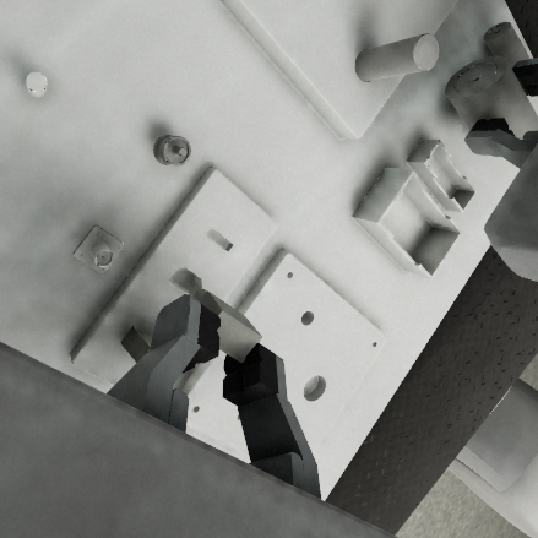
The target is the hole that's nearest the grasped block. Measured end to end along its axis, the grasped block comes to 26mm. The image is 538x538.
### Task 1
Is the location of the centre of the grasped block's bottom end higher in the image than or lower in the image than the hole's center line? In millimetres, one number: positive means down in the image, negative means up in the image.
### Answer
-3.8
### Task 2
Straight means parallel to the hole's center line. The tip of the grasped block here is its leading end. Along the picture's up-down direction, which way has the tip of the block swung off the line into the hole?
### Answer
Upward
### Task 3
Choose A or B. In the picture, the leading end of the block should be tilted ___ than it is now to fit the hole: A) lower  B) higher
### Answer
A
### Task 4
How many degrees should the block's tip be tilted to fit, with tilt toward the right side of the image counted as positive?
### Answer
-4.3°
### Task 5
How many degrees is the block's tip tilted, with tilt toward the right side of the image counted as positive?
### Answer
4.3°
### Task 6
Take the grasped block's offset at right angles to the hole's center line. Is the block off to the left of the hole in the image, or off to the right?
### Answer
It's off to the left.
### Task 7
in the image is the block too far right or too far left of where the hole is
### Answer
too far left
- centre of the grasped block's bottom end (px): [208, 303]
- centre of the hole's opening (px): [187, 281]
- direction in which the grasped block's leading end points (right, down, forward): [-0.31, -0.25, 0.92]
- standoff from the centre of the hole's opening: 36.8 mm
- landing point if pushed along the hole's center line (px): [179, 275]
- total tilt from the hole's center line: 6.0°
